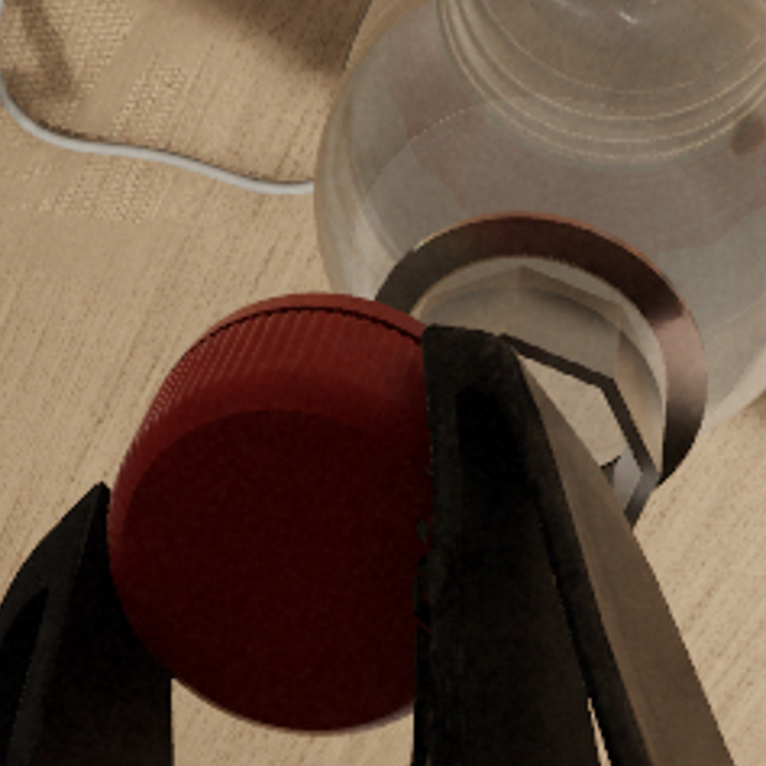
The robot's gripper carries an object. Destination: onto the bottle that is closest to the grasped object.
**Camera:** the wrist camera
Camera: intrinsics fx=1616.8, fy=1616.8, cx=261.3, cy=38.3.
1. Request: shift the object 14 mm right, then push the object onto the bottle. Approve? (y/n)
No. Swing the object's rear end 6.2° away from the camera, pivoting on its leading end. Then make that move, and push it straight on.
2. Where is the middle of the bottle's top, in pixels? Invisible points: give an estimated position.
[509, 464]
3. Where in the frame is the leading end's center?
[330, 464]
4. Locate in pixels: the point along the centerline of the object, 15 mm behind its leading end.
[296, 559]
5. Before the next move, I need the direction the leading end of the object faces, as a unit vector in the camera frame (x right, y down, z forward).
[0.21, -0.22, 0.95]
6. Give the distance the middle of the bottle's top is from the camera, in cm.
14.9 cm
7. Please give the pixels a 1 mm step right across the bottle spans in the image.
11.6
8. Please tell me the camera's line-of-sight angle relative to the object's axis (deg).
29.2°
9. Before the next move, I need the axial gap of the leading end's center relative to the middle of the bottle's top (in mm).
10 mm
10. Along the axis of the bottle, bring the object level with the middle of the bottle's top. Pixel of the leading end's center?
[355, 401]
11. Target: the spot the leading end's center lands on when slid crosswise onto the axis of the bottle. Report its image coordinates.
[494, 532]
